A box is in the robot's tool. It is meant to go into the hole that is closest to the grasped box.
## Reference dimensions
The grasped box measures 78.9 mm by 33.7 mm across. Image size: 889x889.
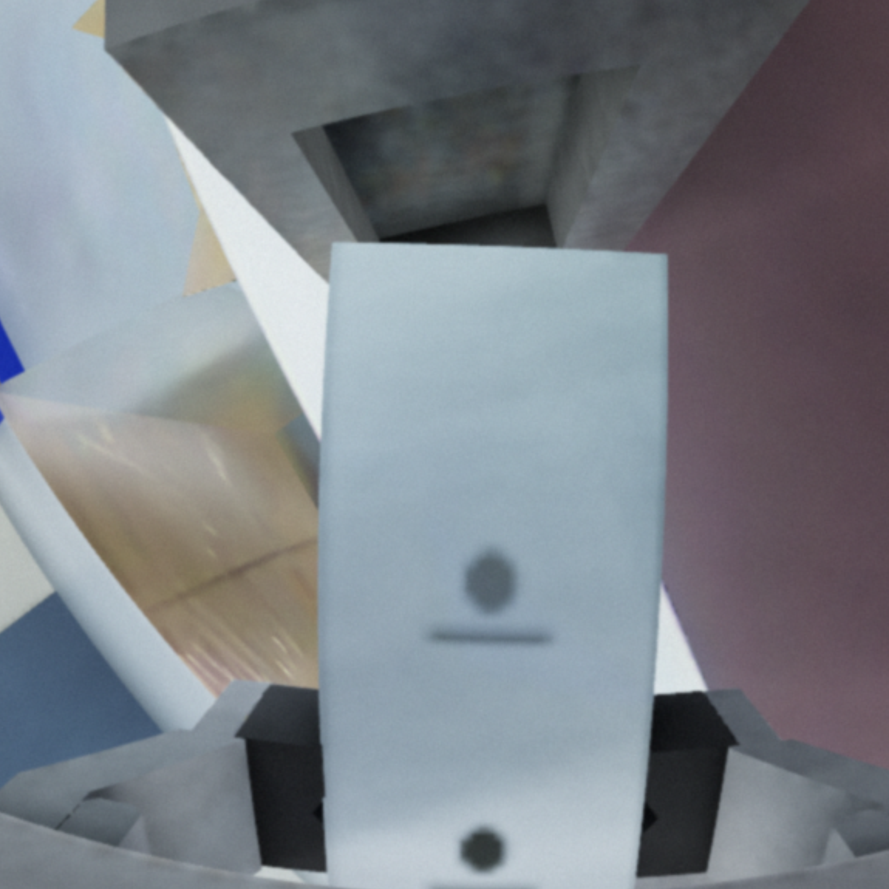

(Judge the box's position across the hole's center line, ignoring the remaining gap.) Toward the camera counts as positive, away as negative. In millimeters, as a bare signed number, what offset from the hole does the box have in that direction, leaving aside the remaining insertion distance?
-2.1
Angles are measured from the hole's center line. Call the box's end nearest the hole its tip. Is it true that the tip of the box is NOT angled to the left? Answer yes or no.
yes
